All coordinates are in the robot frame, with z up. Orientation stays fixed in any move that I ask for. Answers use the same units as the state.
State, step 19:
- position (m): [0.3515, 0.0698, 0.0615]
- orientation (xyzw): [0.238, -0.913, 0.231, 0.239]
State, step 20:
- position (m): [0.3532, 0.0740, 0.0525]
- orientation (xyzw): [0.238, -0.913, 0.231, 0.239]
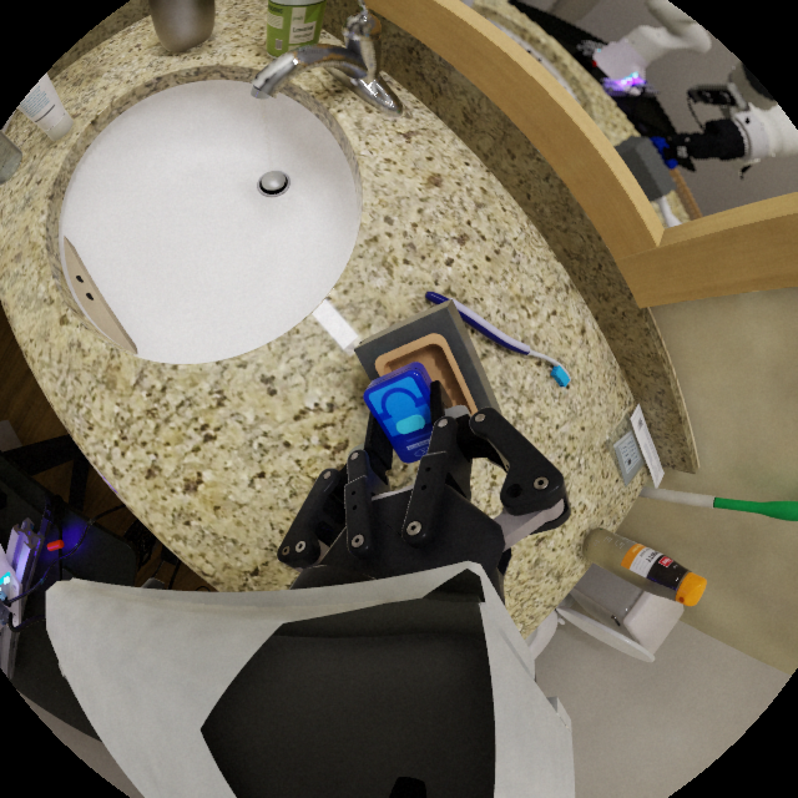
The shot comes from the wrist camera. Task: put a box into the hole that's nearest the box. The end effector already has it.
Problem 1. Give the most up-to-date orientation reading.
[0.238, -0.913, 0.231, 0.239]
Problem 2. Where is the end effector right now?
[0.3532, 0.0740, 0.0525]
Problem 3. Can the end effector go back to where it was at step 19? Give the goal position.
[0.3515, 0.0698, 0.0615]
